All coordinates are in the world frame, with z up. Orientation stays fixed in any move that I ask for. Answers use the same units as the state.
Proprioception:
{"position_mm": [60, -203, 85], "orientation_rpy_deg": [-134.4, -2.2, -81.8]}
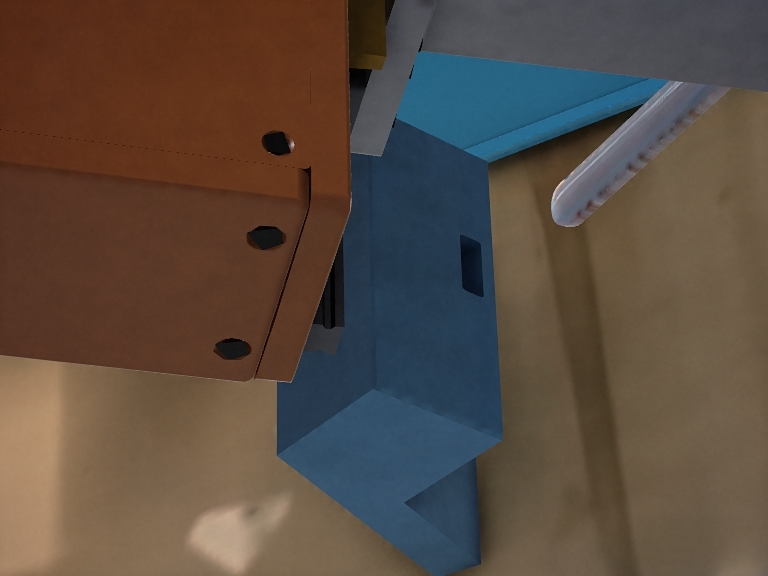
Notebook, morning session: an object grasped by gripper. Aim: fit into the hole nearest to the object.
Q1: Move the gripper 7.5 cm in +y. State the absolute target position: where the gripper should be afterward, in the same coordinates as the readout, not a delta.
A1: [60, -128, 85]
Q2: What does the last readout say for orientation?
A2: [-134.4, -2.2, -81.8]
